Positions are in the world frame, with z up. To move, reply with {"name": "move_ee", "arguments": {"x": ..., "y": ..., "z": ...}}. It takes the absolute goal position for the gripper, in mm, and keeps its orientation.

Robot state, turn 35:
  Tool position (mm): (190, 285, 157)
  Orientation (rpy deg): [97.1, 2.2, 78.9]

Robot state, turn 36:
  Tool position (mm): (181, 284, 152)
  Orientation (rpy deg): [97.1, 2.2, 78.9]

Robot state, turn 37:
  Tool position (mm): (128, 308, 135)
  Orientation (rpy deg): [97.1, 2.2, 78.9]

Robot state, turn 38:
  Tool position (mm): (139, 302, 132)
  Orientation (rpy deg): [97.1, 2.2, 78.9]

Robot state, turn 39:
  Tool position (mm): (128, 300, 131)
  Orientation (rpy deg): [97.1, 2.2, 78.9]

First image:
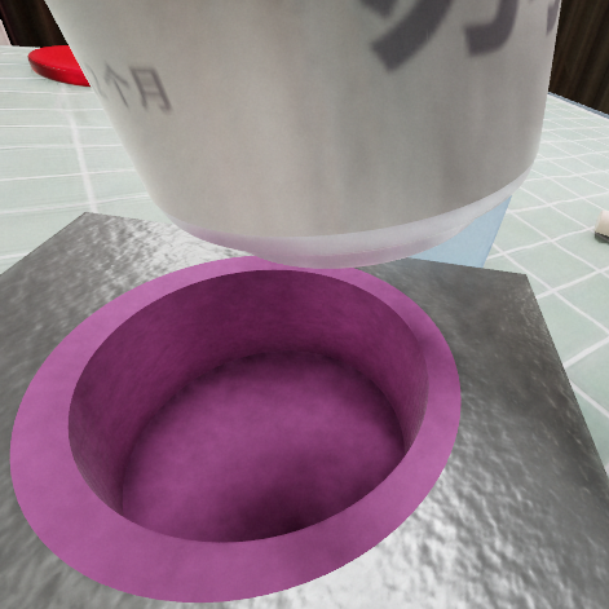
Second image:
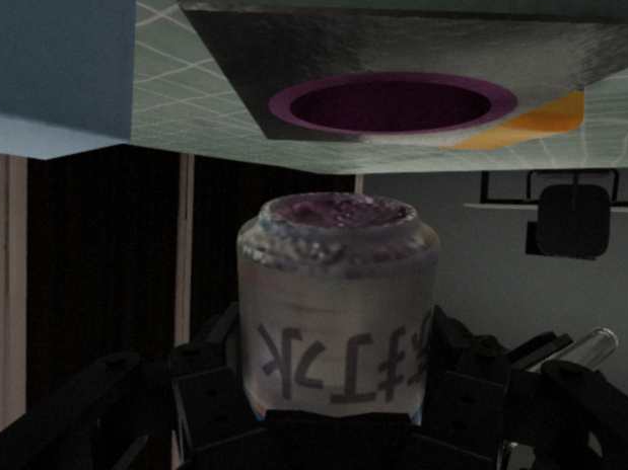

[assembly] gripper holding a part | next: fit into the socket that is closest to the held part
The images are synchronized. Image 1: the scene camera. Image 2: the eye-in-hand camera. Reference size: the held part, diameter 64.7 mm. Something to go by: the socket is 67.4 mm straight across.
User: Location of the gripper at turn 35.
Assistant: (190, 285, 157)

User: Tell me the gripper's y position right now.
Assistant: 300 mm
